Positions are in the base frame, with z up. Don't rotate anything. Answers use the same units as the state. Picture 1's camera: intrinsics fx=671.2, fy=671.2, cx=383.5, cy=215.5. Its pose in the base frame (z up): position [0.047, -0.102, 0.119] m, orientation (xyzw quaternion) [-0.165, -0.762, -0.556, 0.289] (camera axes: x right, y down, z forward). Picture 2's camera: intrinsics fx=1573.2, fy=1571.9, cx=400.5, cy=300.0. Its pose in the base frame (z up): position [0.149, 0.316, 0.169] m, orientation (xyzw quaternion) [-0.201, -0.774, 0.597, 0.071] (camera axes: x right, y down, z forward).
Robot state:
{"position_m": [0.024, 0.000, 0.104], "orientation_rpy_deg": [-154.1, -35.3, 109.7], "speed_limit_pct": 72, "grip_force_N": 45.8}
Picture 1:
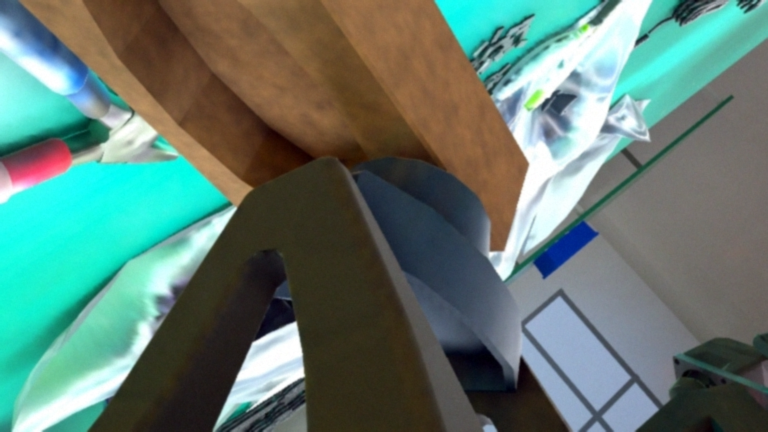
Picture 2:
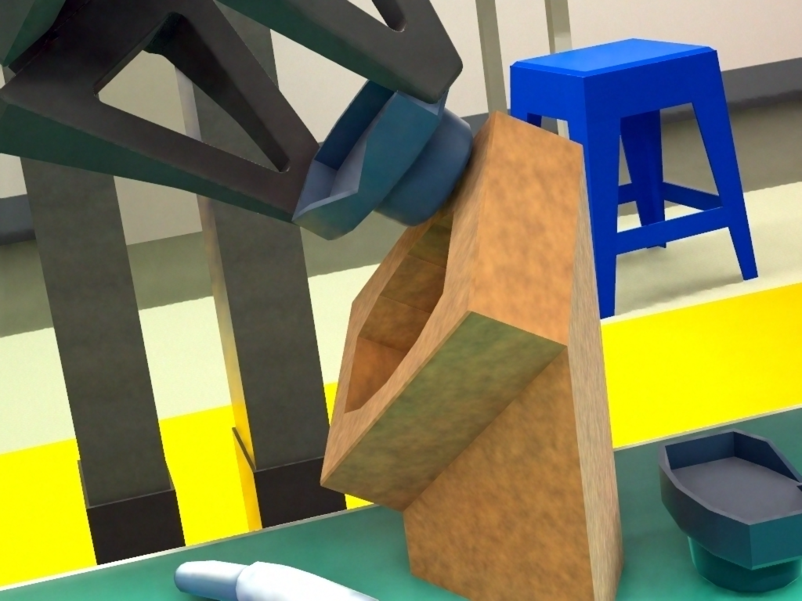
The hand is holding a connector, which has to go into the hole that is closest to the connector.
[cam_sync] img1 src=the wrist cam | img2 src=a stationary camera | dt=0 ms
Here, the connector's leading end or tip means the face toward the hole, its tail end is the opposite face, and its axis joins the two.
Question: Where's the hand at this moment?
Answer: [0.024, 0.000, 0.104]
